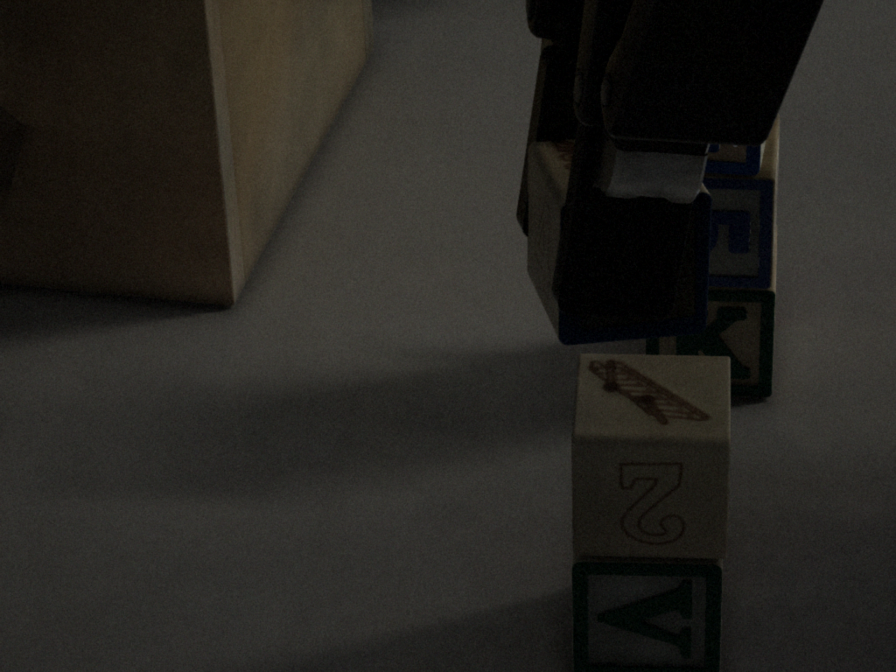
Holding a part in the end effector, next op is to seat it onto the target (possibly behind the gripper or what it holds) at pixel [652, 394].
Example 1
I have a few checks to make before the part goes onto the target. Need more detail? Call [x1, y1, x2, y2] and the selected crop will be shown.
[440, 160, 880, 600]
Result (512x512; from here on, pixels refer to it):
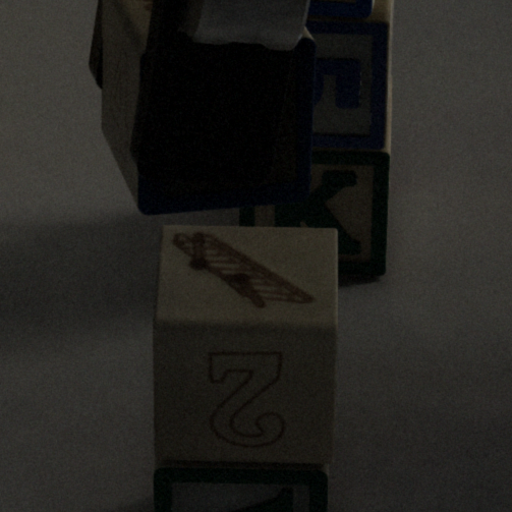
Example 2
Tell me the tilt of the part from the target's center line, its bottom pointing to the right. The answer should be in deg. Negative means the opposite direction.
-1
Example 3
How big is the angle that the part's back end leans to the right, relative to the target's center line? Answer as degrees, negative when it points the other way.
+1
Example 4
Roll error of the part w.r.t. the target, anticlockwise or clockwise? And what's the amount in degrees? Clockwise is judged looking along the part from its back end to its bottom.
anticlockwise, 15°
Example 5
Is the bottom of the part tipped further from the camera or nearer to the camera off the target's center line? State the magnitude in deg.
nearer, 7°
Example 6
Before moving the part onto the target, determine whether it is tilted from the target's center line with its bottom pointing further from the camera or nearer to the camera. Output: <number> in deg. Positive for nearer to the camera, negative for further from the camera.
+7
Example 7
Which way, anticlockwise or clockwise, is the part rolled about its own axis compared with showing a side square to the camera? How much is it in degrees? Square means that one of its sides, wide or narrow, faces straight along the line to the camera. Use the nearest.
anticlockwise, 14°
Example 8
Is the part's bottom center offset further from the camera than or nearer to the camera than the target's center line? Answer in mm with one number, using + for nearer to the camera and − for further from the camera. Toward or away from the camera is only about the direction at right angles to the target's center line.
+1.7
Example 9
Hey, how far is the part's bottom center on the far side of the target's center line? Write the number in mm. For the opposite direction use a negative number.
-1.7
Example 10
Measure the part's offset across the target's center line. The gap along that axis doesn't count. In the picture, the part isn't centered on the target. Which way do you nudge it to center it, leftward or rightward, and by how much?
Rightward, 7.3 mm
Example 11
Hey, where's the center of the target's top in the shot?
(247, 272)
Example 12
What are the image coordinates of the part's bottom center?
(203, 169)
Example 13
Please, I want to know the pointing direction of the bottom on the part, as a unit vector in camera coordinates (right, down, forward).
[0.01, 0.89, 0.46]
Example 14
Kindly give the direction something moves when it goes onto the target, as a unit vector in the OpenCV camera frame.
[0.04, 0.83, 0.55]
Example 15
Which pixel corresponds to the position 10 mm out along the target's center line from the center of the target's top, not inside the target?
(247, 222)
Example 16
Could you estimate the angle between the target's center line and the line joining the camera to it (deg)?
55°
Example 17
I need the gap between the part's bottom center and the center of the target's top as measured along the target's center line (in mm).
21.7 mm
